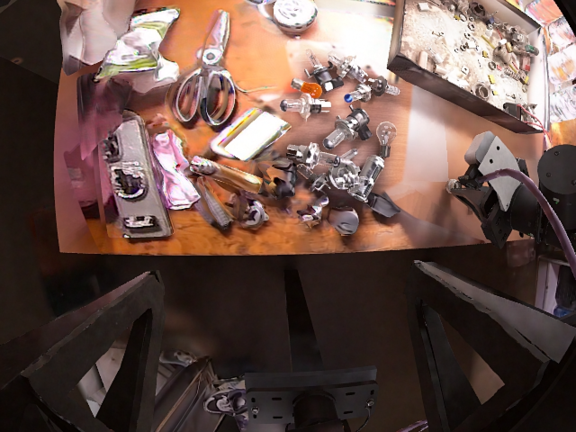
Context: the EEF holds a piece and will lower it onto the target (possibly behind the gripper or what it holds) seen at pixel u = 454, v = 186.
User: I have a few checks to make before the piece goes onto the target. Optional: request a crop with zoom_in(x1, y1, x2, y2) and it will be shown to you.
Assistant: zoom_in(400, 150, 500, 250)
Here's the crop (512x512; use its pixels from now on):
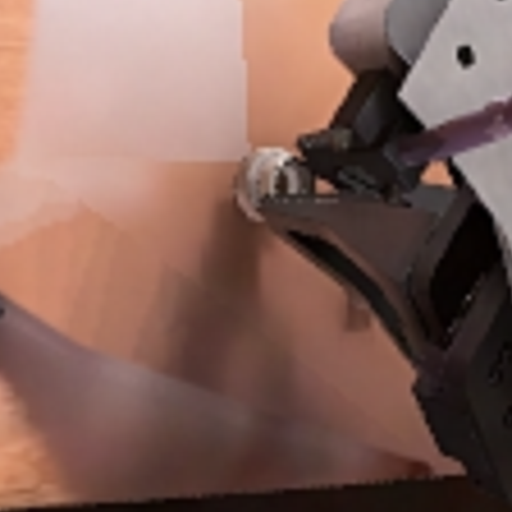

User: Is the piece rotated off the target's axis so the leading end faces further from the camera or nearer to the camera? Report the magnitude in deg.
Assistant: Unclear from this view: somewhere between 29° nearer and 5° further. I'd look again from closer, or from another side.

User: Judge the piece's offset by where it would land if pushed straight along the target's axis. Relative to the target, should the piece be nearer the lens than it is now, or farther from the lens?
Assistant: Farther

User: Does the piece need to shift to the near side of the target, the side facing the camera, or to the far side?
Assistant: far

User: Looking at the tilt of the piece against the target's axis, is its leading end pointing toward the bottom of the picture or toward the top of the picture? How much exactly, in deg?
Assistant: Can't tell exactly from this view: somewhere between 15° up and 18° down. A closer look or another angle would help.

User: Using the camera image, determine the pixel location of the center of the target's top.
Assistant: (277, 185)

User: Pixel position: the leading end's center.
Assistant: (281, 187)

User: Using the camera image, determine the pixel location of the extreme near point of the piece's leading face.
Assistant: (257, 188)

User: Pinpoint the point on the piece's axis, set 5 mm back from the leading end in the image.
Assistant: (290, 187)

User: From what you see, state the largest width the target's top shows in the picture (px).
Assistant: 74

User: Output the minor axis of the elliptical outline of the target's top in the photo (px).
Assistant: 56

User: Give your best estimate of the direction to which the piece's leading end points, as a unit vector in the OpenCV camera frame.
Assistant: [-0.04, -0.07, 1.00]

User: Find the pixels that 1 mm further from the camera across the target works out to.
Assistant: 2.6

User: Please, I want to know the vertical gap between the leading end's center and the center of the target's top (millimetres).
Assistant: 7

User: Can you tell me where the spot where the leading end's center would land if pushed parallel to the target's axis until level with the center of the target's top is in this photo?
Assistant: (268, 188)

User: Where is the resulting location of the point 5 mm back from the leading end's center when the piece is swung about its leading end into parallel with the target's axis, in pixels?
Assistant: (290, 187)

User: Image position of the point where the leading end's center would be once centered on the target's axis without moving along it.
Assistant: (290, 184)
